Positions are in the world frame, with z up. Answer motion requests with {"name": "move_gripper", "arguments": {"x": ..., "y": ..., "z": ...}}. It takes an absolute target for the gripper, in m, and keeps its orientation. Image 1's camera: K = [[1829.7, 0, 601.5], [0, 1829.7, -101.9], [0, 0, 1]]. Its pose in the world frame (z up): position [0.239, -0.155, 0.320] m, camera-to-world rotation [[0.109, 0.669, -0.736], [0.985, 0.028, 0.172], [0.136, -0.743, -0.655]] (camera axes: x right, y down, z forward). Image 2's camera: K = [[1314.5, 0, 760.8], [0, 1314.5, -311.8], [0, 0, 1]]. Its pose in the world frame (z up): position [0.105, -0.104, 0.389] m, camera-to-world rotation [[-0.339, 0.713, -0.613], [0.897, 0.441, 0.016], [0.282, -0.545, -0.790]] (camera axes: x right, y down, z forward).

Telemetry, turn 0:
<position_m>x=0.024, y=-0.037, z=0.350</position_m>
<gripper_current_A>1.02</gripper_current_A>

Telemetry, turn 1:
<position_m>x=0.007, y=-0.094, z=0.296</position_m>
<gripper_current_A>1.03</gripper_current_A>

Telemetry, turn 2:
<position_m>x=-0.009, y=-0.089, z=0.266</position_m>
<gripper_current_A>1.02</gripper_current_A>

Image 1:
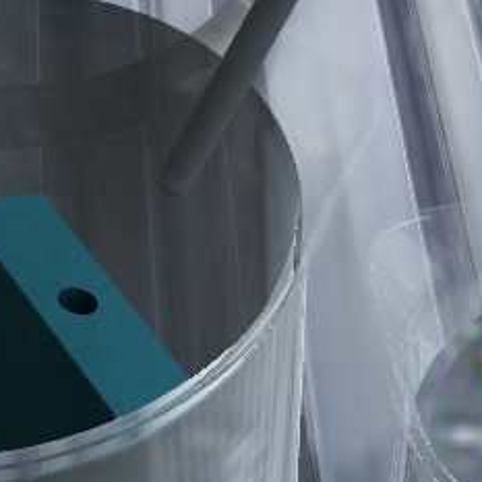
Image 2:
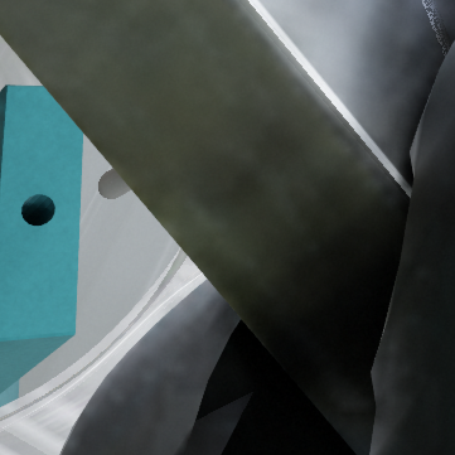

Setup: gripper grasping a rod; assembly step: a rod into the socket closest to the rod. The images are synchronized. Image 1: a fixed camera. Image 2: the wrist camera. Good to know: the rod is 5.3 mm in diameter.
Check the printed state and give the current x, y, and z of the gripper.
x=-0.009, y=-0.089, z=0.266
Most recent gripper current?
1.02 A
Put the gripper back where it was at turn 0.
{"name": "move_gripper", "arguments": {"x": 0.024, "y": -0.037, "z": 0.350}}
